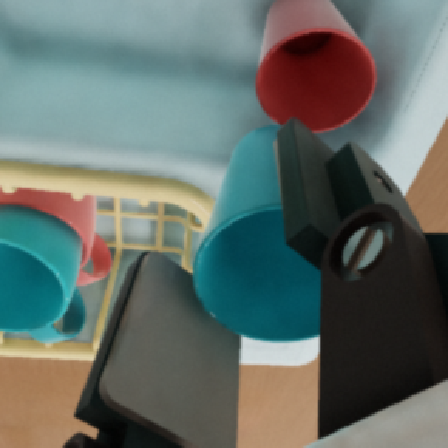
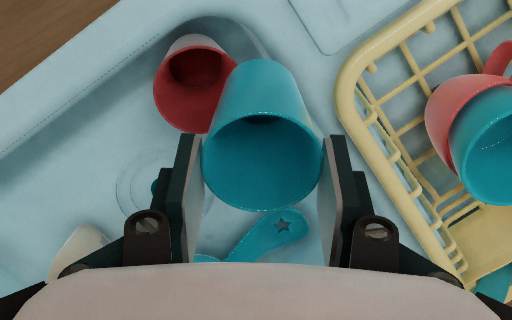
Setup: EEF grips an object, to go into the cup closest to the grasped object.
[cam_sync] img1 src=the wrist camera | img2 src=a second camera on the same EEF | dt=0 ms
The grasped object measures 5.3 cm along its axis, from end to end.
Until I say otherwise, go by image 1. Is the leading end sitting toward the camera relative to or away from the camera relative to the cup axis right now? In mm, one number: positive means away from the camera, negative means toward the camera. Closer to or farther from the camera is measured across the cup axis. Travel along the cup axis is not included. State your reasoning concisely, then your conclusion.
Image 1: leading end at (275, 166), cup at (315, 85)
Image 2: leading end at (260, 92), cup at (199, 91)
Let g be the gap along the axis, d the offset away from image 1's camera, and s the offset to the right in image 1
s ≈ -17.5 mm
In image 1 it looks 23.4 mm out along the axis: 0.53 g + 0.84 d + 0.09 s = 23.4
In image 2 it looks 3.8 mm out along the axis: 0.31 g - 0.71 d - 0.64 s = 3.8
Solving: g = 18.1 mm, d = 18.3 mm
Final answer: 18.3
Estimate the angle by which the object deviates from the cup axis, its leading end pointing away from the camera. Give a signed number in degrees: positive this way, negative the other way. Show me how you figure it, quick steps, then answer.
If it were straight, the object would be seen about 42° from end-on
It's seen about 29° from end-on
Its rear end leans 42 - 29 = 13° toward the camera, so its leading end points away from the camera
Final answer: 13
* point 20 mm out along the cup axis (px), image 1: (323, 119)
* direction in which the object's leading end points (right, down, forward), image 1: [0.00, -0.43, 0.90]
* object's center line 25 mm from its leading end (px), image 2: (260, 122)
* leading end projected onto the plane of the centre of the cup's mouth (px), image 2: (254, 80)
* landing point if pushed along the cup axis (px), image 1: (273, 133)
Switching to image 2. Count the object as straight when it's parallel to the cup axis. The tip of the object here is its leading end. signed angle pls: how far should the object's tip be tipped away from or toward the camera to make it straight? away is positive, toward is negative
+7°
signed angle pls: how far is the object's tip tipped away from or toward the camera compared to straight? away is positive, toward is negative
-7°
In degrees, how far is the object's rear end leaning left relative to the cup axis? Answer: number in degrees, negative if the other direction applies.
10
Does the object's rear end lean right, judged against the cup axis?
no
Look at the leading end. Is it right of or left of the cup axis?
right
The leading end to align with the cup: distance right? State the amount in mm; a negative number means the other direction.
-25.1
